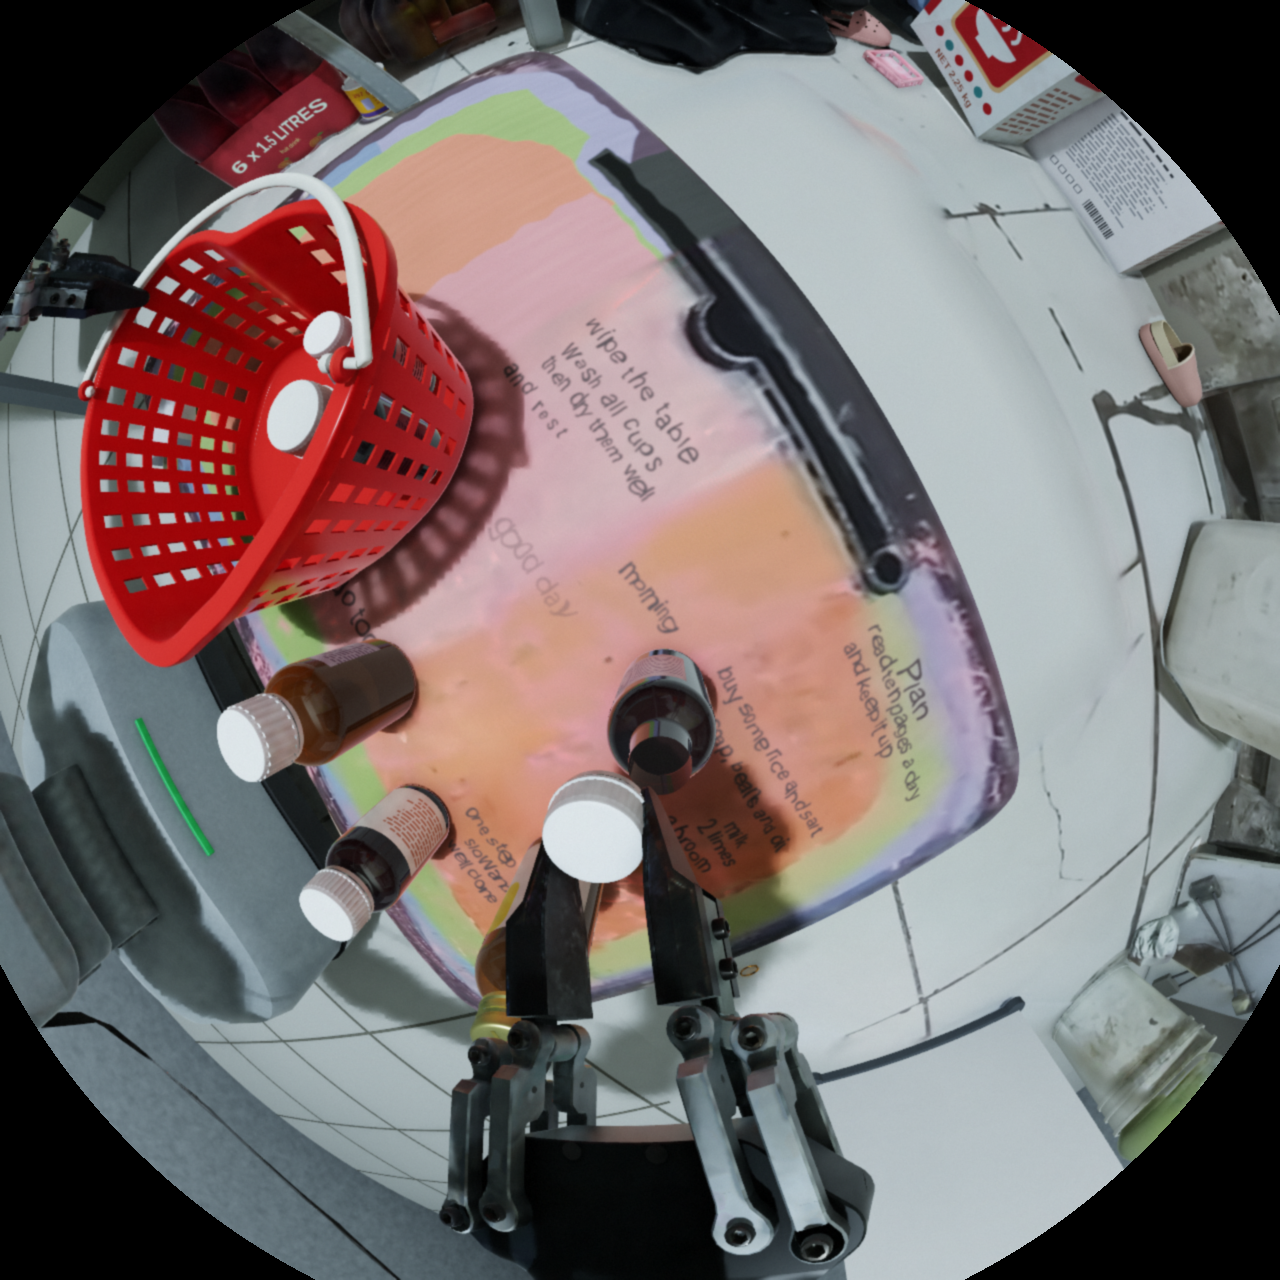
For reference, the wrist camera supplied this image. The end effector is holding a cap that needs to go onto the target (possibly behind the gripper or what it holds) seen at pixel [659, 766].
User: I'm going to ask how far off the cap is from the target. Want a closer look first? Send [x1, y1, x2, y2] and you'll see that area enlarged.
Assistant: [490, 660, 740, 910]
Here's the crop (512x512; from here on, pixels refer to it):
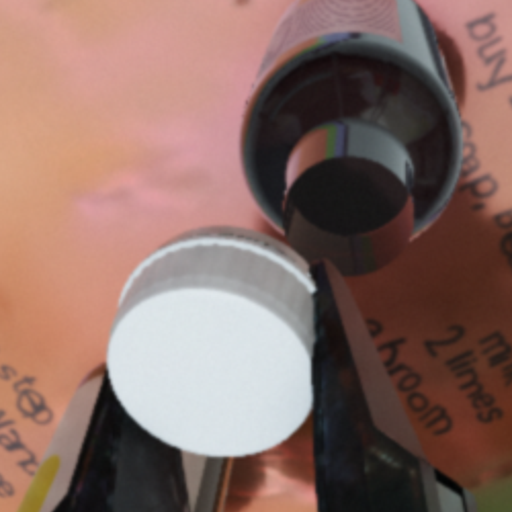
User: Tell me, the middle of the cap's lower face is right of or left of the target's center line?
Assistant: left
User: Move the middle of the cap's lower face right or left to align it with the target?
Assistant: right
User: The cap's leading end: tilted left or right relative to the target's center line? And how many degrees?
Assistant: 2 deg right
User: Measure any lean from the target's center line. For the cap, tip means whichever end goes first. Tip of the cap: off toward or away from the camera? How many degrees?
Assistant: Toward, 3°
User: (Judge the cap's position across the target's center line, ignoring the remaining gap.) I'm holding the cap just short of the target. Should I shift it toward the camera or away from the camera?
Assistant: I should shift it toward the camera.
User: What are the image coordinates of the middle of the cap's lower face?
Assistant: (231, 310)
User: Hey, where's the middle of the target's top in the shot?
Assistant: (348, 217)
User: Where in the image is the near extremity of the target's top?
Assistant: (358, 156)
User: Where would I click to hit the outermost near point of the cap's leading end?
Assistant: (242, 225)
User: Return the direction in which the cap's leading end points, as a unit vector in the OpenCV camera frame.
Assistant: [0.10, -0.21, 0.97]
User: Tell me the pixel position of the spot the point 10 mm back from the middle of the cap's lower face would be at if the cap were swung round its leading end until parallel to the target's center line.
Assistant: (221, 347)
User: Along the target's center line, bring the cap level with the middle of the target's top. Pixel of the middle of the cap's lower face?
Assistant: (247, 246)
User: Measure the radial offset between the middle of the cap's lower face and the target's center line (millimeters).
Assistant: 16.6
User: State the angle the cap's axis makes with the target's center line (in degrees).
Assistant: 4
